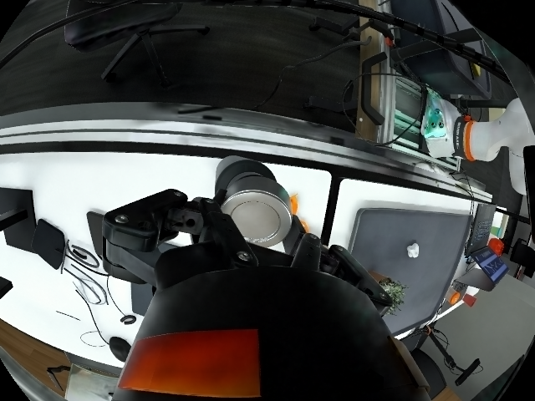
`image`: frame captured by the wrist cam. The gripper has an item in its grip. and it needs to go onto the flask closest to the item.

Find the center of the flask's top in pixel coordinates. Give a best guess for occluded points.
(253, 200)
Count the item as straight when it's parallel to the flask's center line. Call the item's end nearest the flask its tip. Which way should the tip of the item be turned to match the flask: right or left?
Left
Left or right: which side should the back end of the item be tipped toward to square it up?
Right
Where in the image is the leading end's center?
(257, 206)
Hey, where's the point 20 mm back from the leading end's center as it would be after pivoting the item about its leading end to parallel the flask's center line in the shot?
(262, 213)
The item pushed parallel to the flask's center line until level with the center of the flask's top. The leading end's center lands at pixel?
(252, 200)
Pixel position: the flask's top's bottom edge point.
(253, 225)
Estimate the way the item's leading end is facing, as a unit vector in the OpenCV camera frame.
[0.04, -0.54, 0.84]
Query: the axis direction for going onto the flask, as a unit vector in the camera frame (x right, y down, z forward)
[-0.23, -0.22, 0.95]
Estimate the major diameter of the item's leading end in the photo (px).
68 px
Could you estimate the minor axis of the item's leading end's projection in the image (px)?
56 px
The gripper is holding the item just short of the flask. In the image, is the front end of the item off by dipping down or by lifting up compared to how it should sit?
up
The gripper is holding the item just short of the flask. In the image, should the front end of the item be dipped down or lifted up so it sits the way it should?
down
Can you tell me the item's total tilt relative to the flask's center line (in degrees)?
25 degrees
